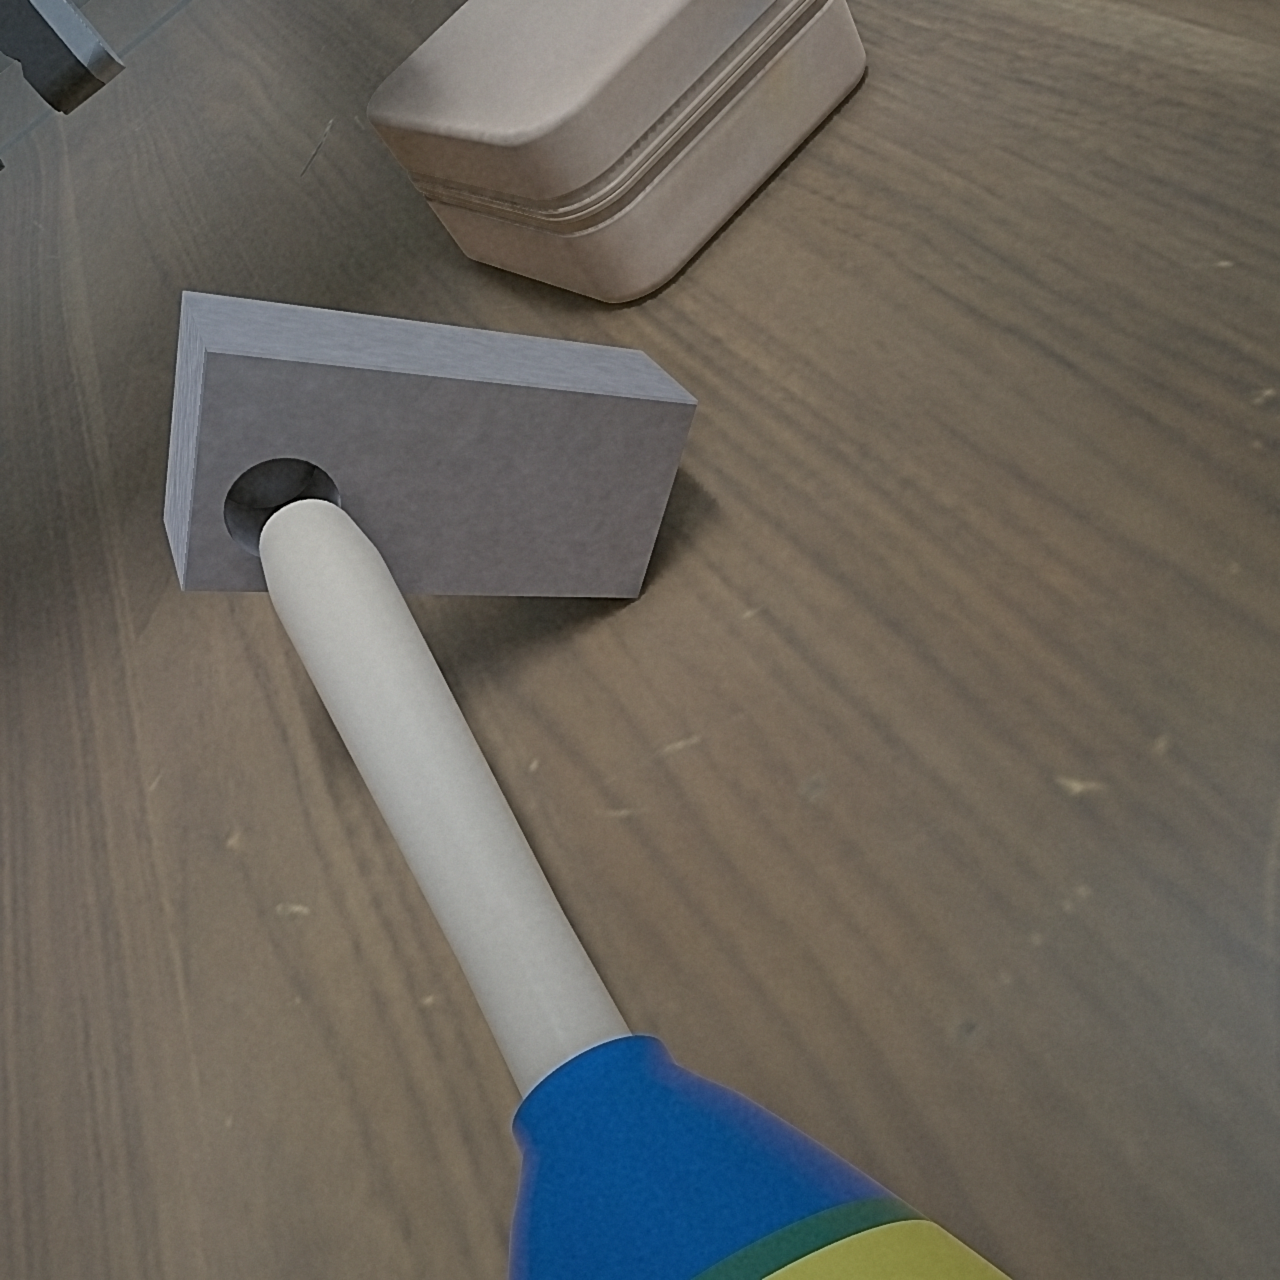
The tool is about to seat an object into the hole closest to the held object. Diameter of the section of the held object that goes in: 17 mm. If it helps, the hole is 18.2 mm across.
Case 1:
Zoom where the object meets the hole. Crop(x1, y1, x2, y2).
crop(100, 310, 570, 780)
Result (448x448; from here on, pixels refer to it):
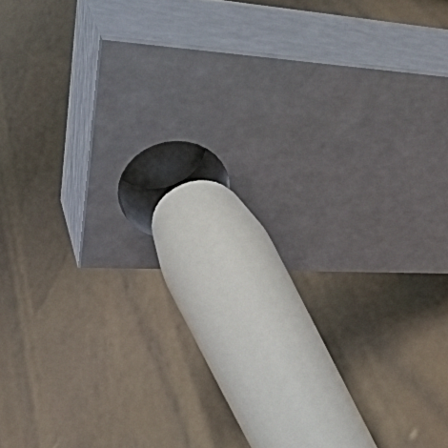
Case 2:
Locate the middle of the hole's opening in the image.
[174, 190]
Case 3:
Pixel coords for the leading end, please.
[193, 211]
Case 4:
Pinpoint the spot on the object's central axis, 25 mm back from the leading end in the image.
[239, 302]
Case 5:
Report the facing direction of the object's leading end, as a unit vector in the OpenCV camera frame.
[-0.46, -0.60, 0.66]
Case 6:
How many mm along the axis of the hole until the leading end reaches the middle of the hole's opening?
8.2 mm
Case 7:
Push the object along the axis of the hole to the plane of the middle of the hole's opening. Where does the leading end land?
[183, 187]
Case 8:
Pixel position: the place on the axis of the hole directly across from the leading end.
[184, 214]
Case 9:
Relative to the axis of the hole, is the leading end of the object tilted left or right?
left
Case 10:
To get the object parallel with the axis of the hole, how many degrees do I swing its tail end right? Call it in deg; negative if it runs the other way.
-2
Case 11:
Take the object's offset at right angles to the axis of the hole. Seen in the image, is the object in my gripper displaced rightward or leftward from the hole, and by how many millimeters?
Rightward, 1.4 mm
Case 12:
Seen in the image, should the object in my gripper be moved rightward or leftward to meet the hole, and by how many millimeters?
Leftward, 1.4 mm
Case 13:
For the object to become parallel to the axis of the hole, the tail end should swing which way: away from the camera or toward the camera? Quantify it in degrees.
5 degrees toward
